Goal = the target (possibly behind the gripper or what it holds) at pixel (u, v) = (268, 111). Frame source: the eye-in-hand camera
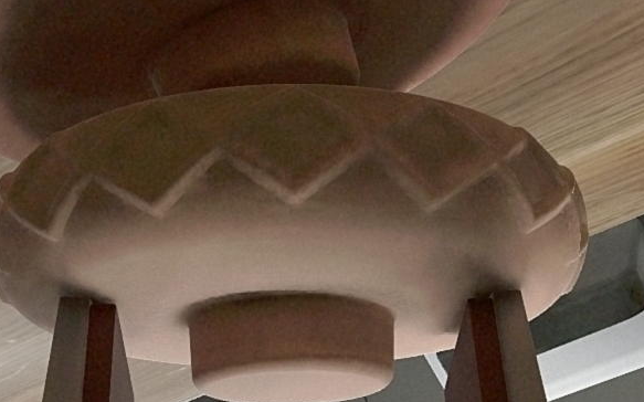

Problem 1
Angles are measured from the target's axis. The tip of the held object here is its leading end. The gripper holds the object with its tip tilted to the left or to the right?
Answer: The tip is tilted to the right.
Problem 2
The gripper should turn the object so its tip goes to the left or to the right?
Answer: So the tip goes to the left.
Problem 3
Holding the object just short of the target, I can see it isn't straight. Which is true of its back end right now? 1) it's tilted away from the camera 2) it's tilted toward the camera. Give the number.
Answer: 2
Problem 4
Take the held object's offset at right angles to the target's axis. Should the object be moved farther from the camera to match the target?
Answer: No
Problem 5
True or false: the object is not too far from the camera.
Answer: False
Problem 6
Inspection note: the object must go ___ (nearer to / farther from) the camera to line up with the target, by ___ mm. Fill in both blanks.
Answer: Nearer to, 6.9 mm
